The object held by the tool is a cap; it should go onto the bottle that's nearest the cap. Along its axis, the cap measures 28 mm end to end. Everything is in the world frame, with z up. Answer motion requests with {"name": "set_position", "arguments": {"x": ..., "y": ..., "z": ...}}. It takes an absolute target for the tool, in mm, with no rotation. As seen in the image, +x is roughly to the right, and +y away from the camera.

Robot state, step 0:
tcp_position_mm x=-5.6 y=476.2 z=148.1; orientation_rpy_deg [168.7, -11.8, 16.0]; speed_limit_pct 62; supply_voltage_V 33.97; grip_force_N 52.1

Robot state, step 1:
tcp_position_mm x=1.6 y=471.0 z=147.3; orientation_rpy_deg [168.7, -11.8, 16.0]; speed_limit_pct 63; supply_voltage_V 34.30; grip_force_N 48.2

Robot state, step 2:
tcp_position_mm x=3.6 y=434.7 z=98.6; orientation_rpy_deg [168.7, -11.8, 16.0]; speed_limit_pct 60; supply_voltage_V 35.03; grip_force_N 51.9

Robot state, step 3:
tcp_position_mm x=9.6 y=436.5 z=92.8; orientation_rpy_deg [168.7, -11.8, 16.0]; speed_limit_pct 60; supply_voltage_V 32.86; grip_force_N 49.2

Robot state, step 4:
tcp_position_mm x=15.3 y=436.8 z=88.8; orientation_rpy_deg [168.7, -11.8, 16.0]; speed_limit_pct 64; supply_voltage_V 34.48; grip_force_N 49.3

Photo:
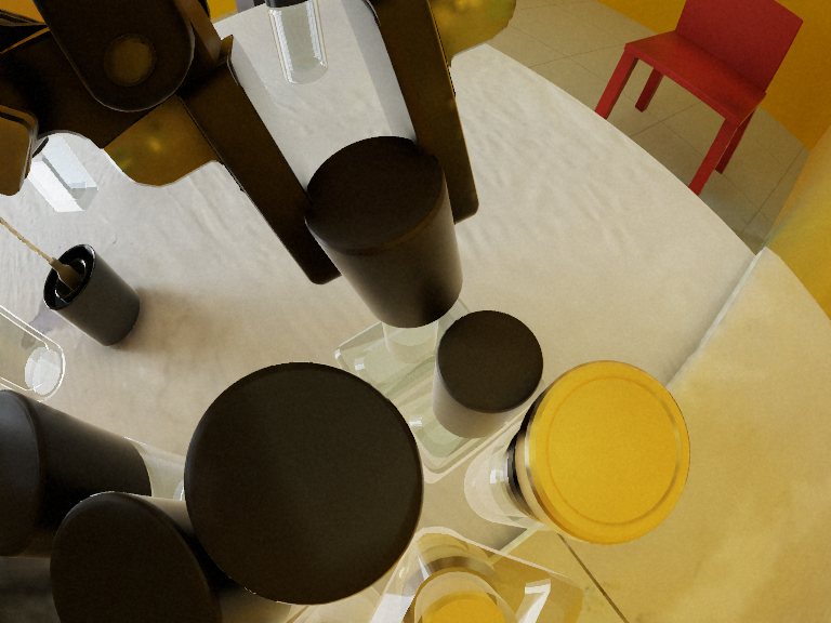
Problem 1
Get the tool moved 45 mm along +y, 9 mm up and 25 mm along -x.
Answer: {"name": "set_position", "arguments": {"x": -9.7, "y": 481.8, "z": 97.8}}
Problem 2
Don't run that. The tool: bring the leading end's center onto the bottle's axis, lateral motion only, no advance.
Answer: {"name": "set_position", "arguments": {"x": 14.9, "y": 436.8, "z": 88.8}}
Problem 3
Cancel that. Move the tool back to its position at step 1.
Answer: {"name": "set_position", "arguments": {"x": 1.6, "y": 471.0, "z": 147.3}}
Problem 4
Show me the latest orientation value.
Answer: [168.7, -11.8, 16.0]
